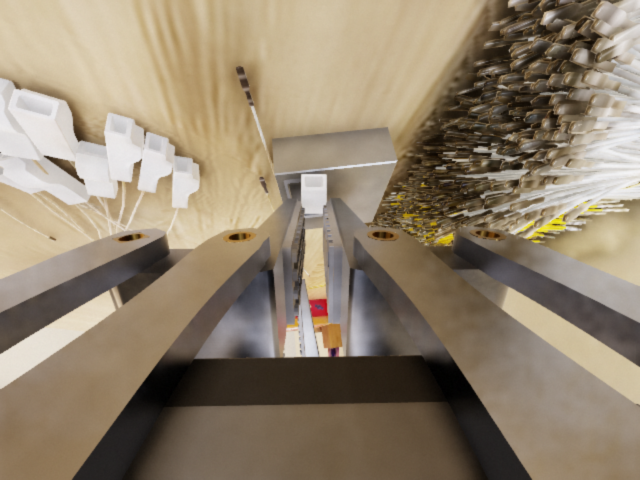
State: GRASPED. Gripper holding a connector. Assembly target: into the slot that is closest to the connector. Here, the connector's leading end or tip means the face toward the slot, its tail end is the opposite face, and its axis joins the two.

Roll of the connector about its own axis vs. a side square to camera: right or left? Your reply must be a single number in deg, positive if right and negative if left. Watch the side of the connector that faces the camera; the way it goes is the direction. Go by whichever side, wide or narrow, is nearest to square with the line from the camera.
0

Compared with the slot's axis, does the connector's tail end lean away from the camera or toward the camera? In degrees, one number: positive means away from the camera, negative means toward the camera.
8

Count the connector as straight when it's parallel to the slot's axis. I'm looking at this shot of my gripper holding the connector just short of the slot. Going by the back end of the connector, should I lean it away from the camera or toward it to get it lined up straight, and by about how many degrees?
Toward the camera, 8°

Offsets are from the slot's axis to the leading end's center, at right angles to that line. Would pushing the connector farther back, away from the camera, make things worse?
No

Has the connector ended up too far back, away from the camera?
No

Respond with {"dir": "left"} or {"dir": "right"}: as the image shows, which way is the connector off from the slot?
{"dir": "right"}

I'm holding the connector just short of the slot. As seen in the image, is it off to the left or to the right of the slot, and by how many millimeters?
To the right, 4.4 mm

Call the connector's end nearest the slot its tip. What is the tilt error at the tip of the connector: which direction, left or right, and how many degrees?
Right, 6°

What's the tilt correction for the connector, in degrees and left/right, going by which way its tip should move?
6° left
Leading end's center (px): [313, 188]
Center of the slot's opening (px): [305, 200]
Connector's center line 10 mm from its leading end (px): [313, 210]
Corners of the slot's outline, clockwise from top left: [287, 183], [319, 180], [320, 214], [294, 217]
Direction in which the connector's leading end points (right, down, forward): [-0.01, -0.97, 0.24]
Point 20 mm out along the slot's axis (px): [310, 238]
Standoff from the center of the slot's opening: 2.6 mm
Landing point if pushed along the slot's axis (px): [313, 183]
